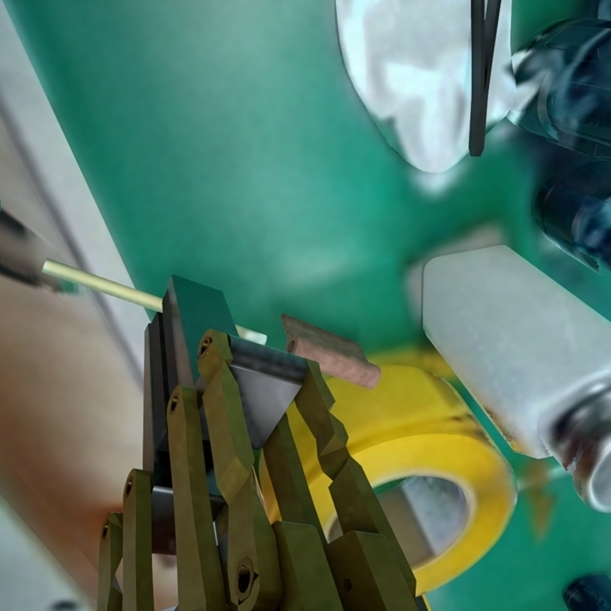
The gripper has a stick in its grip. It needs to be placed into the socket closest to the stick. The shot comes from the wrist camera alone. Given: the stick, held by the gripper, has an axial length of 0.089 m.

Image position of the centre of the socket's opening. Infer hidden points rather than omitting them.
[291, 346]
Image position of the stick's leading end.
[263, 341]
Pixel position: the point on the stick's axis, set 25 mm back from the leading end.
[209, 322]
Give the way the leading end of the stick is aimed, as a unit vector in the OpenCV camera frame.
[0.85, 0.33, 0.41]
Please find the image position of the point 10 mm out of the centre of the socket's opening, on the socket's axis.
[271, 339]
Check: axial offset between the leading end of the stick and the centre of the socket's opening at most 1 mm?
no
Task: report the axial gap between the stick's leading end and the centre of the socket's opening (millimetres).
14.1
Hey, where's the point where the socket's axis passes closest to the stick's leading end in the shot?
[263, 336]
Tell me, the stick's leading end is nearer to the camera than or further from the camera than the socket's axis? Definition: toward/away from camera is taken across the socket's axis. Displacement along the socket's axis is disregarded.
nearer
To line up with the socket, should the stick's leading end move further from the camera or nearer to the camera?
further
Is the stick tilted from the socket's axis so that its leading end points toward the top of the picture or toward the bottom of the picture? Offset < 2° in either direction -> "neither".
neither
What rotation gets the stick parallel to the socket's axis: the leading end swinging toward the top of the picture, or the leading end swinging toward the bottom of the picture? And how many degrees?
1° down
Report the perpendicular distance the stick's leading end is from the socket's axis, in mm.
3.3
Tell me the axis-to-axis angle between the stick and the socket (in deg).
1
